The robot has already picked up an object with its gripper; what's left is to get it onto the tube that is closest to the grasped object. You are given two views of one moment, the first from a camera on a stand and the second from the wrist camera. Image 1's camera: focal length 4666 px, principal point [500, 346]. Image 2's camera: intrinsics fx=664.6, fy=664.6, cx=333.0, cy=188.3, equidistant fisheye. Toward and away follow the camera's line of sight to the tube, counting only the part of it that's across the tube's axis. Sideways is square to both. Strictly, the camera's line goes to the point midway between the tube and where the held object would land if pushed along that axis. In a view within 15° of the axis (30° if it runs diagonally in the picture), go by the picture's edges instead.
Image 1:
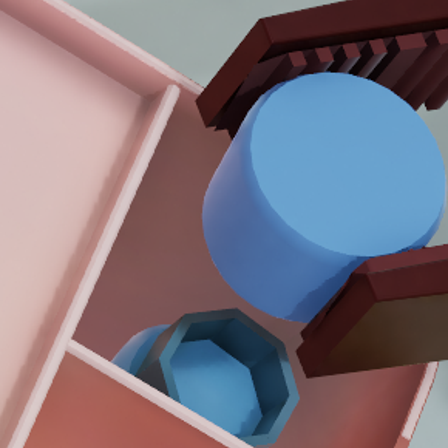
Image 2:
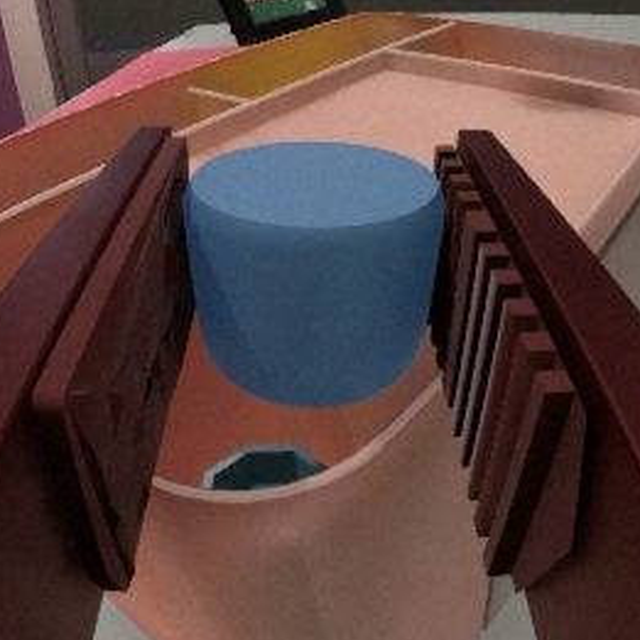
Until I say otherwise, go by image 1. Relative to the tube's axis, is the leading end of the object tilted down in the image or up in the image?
Down

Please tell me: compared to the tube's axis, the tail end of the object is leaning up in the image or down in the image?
Up

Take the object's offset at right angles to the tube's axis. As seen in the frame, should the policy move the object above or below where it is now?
Below

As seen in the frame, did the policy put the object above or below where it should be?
Above

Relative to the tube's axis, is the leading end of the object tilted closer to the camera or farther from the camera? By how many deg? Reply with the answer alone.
2 degrees farther

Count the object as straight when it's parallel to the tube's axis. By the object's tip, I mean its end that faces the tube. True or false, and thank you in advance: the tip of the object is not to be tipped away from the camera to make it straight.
True
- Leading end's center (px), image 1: [292, 238]
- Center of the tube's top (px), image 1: [230, 378]
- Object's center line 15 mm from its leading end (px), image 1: [332, 185]
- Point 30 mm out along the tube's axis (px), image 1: [332, 299]
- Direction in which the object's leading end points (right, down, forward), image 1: [-0.37, 0.43, 0.82]
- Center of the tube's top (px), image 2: [265, 493]
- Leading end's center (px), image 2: [312, 344]
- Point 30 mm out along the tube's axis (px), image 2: [226, 333]
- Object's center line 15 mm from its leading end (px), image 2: [314, 228]
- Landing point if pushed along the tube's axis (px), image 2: [332, 485]
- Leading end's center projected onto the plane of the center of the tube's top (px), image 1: [202, 311]

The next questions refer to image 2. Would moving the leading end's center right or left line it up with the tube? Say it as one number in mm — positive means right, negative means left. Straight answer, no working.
-9.7

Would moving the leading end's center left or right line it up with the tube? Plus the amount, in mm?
9.7 mm left

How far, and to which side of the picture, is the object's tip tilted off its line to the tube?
7° to the left
